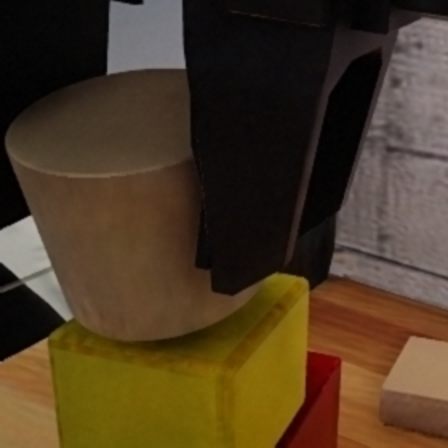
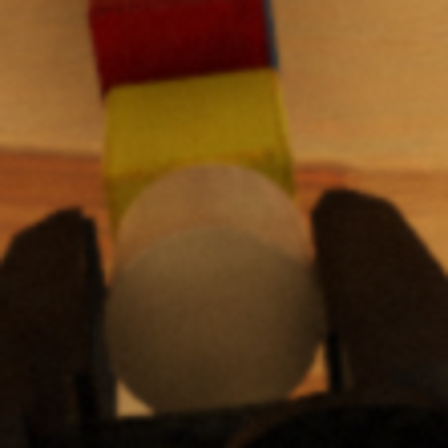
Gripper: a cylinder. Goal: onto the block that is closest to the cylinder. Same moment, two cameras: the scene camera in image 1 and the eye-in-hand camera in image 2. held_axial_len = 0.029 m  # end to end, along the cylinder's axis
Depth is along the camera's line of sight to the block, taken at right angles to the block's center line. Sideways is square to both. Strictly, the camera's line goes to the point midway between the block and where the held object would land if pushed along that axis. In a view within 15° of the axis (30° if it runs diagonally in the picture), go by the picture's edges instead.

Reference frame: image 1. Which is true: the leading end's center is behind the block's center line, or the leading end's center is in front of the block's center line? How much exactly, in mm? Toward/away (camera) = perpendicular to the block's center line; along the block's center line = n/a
2 mm in front
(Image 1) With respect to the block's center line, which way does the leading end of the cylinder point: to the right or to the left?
Right
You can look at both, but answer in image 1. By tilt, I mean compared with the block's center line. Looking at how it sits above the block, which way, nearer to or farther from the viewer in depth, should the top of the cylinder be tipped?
Away from the viewer
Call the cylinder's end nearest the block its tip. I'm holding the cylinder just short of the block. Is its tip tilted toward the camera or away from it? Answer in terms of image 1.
Away from the camera.
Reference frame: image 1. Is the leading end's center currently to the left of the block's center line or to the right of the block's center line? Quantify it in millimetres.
2 mm left
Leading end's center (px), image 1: [175, 271]
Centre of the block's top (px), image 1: [191, 299]
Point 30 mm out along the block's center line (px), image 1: [182, 129]
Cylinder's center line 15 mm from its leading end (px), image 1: [156, 196]
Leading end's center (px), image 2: [212, 253]
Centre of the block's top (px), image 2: [208, 243]
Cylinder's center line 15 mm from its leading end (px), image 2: [212, 290]
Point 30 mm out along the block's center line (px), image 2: [217, 363]
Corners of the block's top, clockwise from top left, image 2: [101, 177], [290, 151], [309, 304], [131, 328]
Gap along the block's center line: 7 mm
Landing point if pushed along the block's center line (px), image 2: [210, 228]
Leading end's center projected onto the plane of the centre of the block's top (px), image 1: [177, 308]
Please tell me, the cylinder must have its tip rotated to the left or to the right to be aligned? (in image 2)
To the left.
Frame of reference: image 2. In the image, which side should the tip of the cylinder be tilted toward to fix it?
Left
